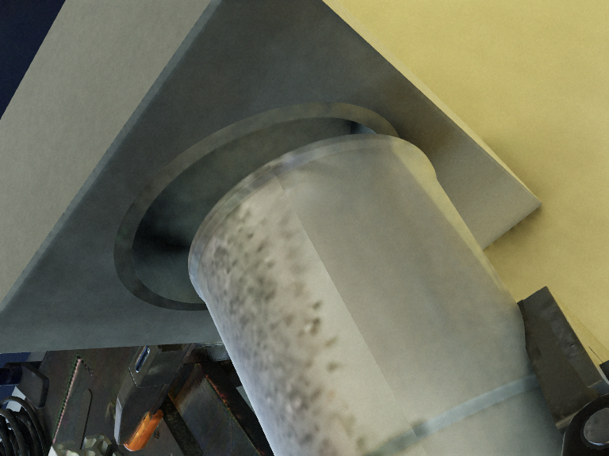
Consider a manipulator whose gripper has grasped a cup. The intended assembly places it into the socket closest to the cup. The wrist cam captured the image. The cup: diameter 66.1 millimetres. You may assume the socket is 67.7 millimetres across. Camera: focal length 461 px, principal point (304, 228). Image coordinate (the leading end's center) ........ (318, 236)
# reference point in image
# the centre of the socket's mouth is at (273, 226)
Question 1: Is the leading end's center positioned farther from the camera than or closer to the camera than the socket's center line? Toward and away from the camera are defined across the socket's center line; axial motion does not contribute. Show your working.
Leading end at (318, 236), socket at (273, 226)
Gap along the axis ≈ 5.7 mm
Pushed straight in, it lands at (308, 219)
Its miss has a component of 11.2 px farther from the camera
Scale that way ≈ 2.02 px/mm
Offset = 11.2 / 2.02 = 5.5 mm
So: Farther
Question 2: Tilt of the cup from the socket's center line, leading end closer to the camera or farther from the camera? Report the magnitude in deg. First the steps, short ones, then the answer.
If it were straight, the cup would be seen about 62° from end-on
It's seen about 58° from end-on
Its tail end leans 62 - 58 = 4° closer to the camera, so its leading end points farther from the camera
So: 4 deg farther
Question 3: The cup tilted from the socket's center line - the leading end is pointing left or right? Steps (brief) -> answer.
Leading end at (318, 236)
50 mm back along its center line: (422, 431)
If it were straight, that would be at (432, 428)
The difference has a component of 10.7 px left
At about 5.14 px/mm, that's 10.7 / 5.14 = 2.1 mm
Its tail end leans asin(2.1 / 50) = 2° that way, so its leading end points right
So: Right
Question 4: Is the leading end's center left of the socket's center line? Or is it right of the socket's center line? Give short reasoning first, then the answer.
Leading end at (318, 236), socket at (273, 226)
Gap along the axis ≈ 5.7 mm
Pushed straight in, it lands at (308, 219)
Its miss has a component of 33.2 px right
Scale that way ≈ 3.97 px/mm
Offset = 33.2 / 3.97 = 8.4 mm
So: Right
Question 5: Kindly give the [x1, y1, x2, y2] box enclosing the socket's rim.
[132, 117, 390, 303]
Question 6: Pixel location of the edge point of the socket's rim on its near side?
(220, 144)
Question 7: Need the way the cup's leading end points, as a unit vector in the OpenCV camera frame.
[-0.38, -0.73, 0.56]
